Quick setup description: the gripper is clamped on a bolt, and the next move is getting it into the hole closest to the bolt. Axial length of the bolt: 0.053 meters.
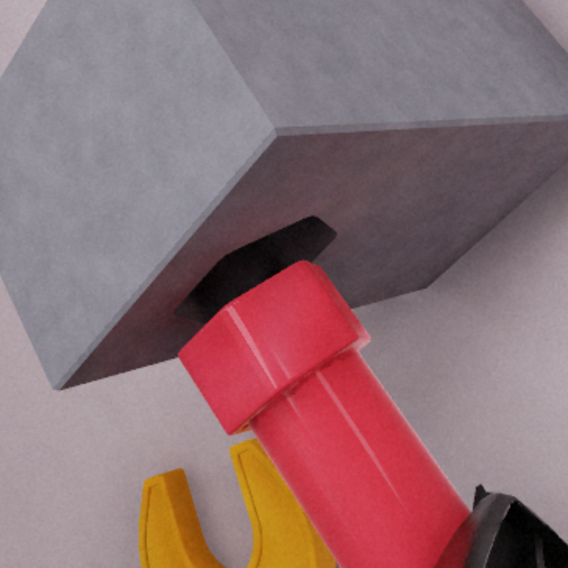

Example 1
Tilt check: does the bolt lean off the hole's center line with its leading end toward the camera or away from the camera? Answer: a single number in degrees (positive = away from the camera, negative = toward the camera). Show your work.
If it were straight, the bolt would be seen about 73° from end-on
It's seen about 79° from end-on
Its tail end leans 79 - 73 = 6° away from the camera, so its leading end points toward the camera
=> -6
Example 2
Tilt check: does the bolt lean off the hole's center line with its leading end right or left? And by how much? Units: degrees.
left, 4°
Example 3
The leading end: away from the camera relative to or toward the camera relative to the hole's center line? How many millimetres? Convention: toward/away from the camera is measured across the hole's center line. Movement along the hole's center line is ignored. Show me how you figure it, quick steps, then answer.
Leading end at (250, 308), hole at (258, 272)
Gap along the axis ≈ 3.4 mm
Pushed straight in, it lands at (236, 285)
Its miss has a component of 0.0 px away from the camera
Scale that way ≈ 2.58 px/mm
Offset = 0.0 / 2.58 = 0.0 mm
=> 0.0 mm
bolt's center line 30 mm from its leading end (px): (401, 533)
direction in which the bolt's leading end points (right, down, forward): [-0.57, -0.76, 0.32]
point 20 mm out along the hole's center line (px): (345, 418)
